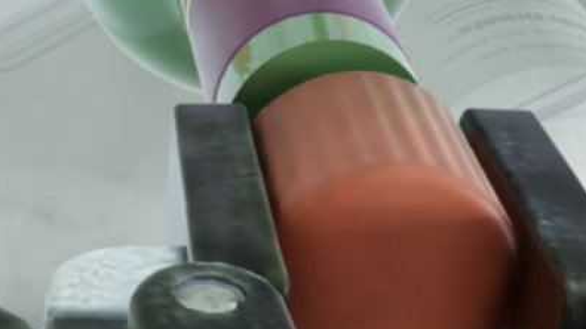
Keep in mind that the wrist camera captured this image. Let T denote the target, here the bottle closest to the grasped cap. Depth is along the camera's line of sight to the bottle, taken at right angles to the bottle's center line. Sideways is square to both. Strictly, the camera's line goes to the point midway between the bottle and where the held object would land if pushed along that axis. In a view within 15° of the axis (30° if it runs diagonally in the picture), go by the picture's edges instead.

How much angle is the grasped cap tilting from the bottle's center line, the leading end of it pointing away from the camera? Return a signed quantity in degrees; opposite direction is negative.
-0.4
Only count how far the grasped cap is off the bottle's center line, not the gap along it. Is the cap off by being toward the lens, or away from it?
Away from the lens, 4.2 mm.
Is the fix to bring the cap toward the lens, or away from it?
Toward the lens, 4.2 mm.
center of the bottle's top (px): [326, 137]
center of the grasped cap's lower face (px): [348, 183]
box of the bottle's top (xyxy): [222, 40, 430, 231]
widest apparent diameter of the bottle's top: 212 px
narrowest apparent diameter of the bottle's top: 188 px
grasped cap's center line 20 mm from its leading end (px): [384, 281]
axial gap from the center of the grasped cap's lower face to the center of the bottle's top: 2.8 mm
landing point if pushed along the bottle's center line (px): [344, 171]
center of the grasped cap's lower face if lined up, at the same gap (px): [330, 149]
